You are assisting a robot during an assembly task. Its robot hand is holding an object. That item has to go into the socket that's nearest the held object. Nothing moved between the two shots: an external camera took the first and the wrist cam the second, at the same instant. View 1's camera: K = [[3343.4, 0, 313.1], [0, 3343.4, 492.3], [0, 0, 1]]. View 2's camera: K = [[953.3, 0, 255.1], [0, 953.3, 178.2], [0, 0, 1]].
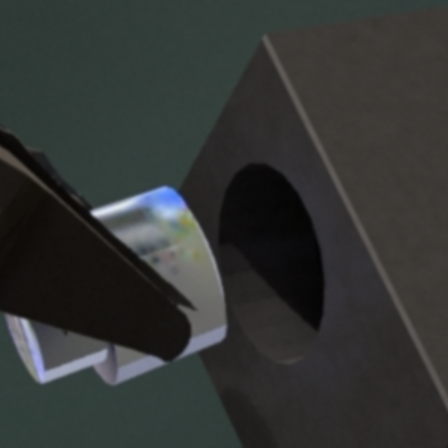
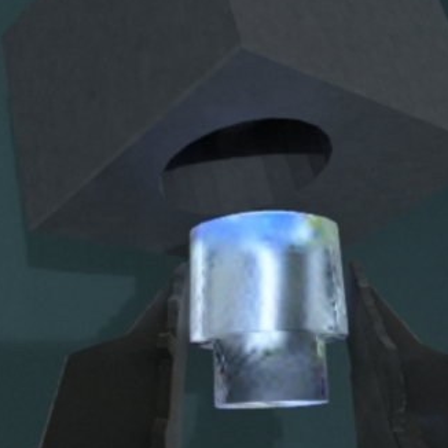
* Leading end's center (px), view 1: (199, 261)
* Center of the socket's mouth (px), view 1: (270, 263)
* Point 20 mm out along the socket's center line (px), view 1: (142, 288)
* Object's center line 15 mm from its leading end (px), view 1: (96, 299)
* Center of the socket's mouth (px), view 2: (246, 169)
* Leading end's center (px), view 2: (263, 224)
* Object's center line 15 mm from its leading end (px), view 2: (268, 325)
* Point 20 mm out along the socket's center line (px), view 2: (278, 284)
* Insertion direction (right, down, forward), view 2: [-0.24, -0.84, 0.48]
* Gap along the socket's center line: 11.0 mm
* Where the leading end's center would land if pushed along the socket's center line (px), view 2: (246, 162)
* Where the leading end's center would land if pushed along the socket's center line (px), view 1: (269, 248)
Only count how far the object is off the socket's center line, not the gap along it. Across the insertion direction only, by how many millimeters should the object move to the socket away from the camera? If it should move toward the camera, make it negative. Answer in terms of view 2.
+2.1 mm
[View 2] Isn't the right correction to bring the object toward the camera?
No
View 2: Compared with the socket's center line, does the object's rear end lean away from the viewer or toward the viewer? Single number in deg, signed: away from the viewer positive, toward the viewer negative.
12
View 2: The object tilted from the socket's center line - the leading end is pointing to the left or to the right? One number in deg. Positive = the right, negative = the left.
12
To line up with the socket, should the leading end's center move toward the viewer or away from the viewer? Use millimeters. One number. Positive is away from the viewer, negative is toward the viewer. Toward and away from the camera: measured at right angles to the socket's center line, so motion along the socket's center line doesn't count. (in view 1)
0.6
